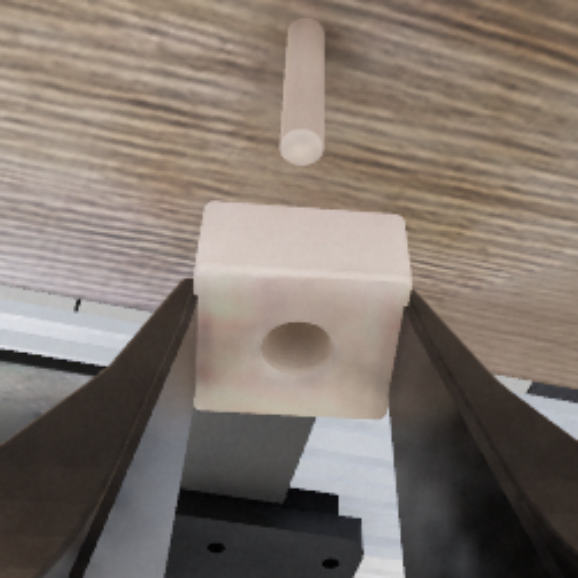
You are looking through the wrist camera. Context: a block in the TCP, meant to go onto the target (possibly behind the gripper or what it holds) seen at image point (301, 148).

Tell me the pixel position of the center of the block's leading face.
[298, 279]

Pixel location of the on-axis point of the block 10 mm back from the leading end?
[297, 323]

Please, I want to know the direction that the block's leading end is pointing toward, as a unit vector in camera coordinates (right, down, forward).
[-0.06, -0.56, 0.83]

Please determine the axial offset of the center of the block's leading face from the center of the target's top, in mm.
43

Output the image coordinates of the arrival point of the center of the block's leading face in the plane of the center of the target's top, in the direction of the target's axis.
[304, 132]

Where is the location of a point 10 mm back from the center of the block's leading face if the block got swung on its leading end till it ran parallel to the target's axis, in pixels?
[297, 324]

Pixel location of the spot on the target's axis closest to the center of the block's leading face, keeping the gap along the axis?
[295, 297]

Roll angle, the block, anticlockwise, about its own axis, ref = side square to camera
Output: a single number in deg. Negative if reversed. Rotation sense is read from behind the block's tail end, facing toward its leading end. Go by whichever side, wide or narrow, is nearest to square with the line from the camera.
-4

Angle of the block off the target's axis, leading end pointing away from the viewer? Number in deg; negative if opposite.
1

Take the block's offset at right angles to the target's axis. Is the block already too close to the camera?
Yes

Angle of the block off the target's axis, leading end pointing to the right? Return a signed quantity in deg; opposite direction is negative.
0

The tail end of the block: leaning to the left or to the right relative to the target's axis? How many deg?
0°
